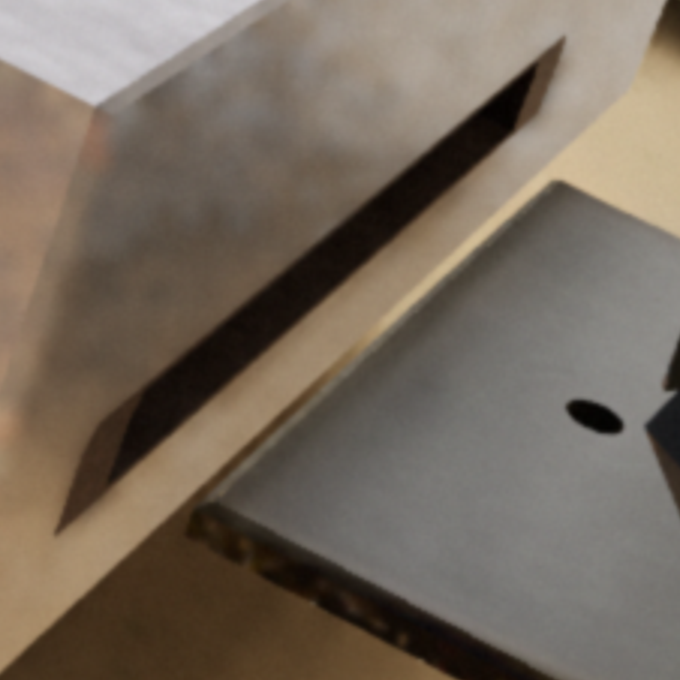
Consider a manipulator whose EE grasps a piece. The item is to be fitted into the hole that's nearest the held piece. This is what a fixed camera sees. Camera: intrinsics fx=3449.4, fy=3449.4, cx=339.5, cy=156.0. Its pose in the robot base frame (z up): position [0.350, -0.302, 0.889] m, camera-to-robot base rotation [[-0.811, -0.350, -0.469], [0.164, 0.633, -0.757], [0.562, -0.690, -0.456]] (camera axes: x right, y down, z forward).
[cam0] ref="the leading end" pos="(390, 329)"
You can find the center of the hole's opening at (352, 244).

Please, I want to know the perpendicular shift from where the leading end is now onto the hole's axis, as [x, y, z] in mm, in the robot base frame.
[2.8, 1.0, 5.3]
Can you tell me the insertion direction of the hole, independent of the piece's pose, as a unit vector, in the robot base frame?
[0.76, -0.59, -0.29]
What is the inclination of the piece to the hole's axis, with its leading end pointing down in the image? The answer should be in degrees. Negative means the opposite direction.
0
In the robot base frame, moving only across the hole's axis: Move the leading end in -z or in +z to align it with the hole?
+z
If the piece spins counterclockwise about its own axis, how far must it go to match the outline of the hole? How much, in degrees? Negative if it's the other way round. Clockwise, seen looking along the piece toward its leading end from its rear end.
1
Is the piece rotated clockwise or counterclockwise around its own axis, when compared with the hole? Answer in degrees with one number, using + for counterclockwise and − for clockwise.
-1
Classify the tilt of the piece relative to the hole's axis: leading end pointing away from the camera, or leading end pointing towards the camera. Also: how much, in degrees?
0 degrees
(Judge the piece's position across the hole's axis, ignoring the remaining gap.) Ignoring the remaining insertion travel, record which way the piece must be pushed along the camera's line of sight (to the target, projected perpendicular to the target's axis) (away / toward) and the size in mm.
Toward, 4.7 mm
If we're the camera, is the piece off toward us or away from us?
away from us
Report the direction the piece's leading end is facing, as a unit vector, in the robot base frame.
[0.75, -0.59, -0.29]
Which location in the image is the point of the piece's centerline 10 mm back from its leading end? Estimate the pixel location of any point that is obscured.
(525, 398)
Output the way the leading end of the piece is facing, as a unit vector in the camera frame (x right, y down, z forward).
[-0.87, -0.44, 0.23]
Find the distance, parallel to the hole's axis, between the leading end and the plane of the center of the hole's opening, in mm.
3.8 mm
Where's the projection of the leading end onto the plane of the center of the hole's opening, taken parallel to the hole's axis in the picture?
(339, 303)
